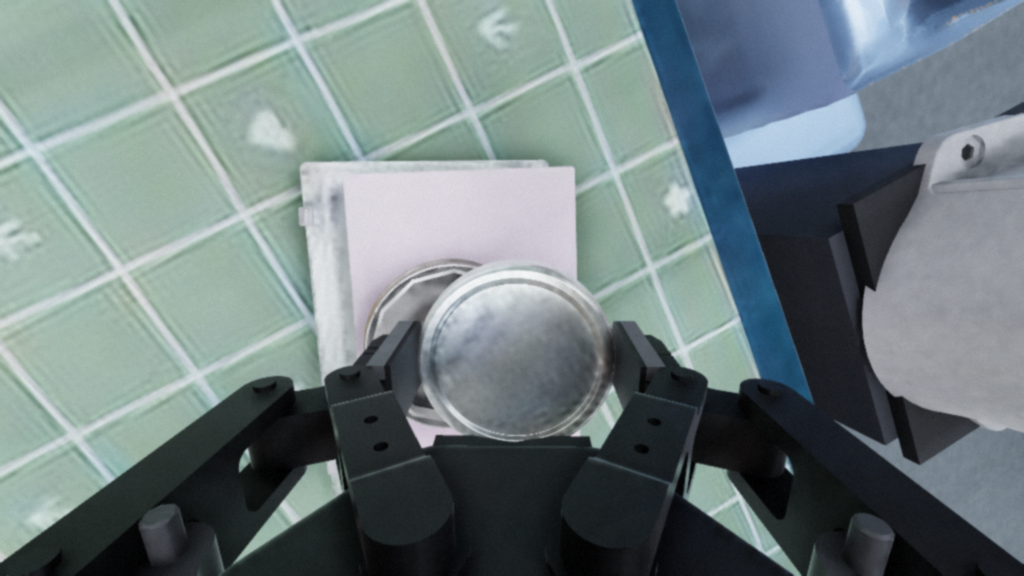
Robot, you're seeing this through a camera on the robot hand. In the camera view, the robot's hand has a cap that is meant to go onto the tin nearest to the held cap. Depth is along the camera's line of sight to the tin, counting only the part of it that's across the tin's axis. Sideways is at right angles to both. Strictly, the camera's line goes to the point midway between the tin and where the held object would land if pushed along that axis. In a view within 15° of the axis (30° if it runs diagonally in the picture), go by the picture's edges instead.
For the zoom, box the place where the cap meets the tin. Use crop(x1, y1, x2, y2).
crop(310, 130, 740, 560)
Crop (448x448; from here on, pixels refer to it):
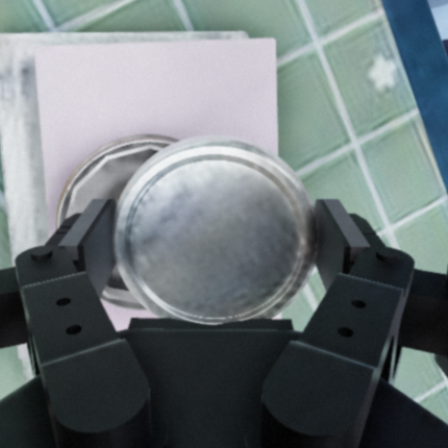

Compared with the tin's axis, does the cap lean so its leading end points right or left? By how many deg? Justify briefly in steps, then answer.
Leading end at (215, 232)
10 mm back along its center line: (214, 244)
If it were straight, that would be at (222, 242)
The difference has a component of 7.5 px left
At about 3.16 px/mm, that's 7.5 / 3.16 = 2.4 mm
Its tail end leans asin(2.4 / 10) = 14° that way, so its leading end points right
Answer: 14 deg right

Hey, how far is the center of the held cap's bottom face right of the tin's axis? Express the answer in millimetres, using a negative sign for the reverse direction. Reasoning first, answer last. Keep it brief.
Leading end at (215, 232), tin at (149, 227)
Gap along the axis ≈ 15.3 mm
Pushed straight on, it lands at (206, 219)
Its miss has a component of 54.3 px right
Scale that way ≈ 2.75 px/mm
Offset = 54.3 / 2.75 = 19.7 mm
Answer: 19.7
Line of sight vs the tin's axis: 18 deg
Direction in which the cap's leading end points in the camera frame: [0.02, -0.23, 0.97]
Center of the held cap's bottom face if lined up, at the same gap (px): (153, 241)
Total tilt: 14 deg
